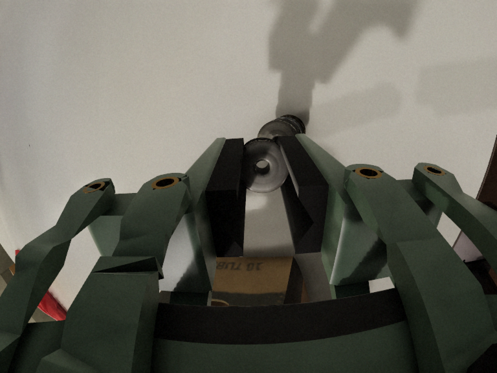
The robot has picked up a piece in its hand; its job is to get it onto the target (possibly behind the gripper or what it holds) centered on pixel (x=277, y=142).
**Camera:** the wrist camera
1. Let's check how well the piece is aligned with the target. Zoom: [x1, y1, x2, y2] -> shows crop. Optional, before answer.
[230, 110, 330, 210]
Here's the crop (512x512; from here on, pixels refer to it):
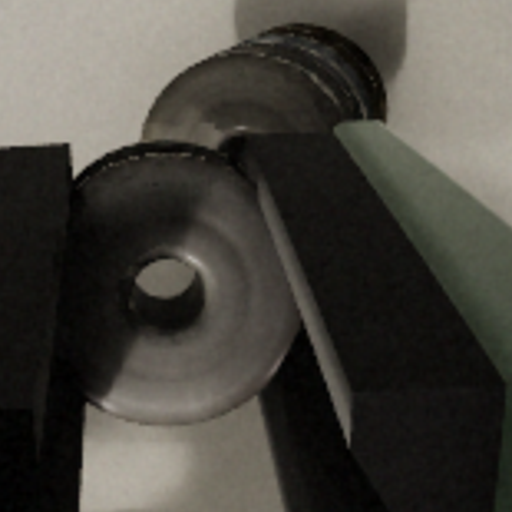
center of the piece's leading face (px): (164, 264)
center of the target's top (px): (242, 163)
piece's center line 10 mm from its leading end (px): (167, 290)
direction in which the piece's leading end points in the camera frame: [0.03, -0.31, 0.95]
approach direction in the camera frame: [0.30, -0.36, 0.88]
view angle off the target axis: 15°
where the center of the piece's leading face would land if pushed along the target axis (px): (207, 216)
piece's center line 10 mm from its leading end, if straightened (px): (133, 298)
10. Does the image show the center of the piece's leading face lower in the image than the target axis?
yes
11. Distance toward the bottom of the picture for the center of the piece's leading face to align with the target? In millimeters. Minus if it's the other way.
-6
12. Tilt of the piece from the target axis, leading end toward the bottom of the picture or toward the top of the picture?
down
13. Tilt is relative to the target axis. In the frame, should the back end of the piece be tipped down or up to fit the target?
down
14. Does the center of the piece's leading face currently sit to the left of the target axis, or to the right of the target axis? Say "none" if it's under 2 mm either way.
left
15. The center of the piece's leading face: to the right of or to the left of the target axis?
left
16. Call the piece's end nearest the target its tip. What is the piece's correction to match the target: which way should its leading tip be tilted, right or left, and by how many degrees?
Right, 16 degrees
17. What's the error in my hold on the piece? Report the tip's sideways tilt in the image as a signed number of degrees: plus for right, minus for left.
-16°
